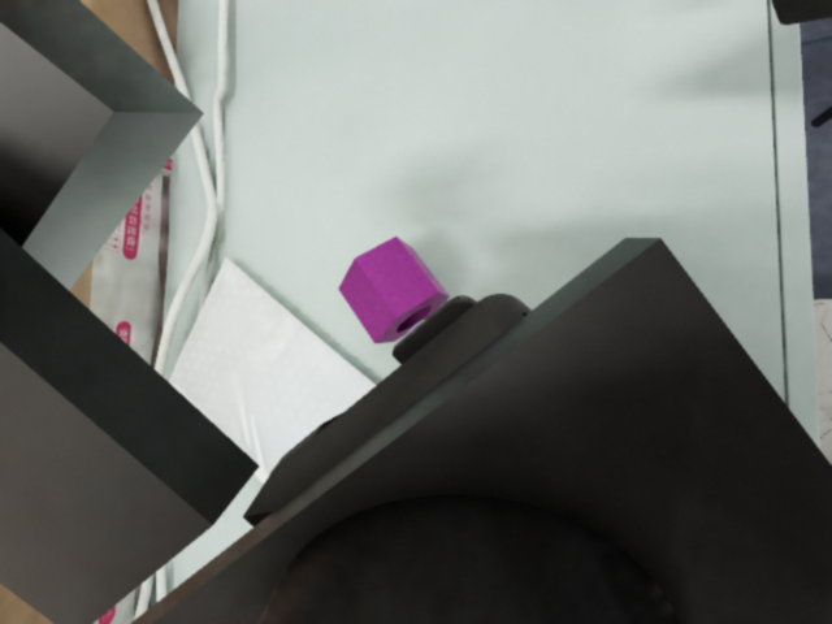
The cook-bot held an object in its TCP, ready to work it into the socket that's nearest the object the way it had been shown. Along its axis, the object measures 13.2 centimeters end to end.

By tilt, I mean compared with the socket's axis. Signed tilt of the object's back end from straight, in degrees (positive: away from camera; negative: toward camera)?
-7.4°
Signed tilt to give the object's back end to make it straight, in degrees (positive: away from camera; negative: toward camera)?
+7.4°
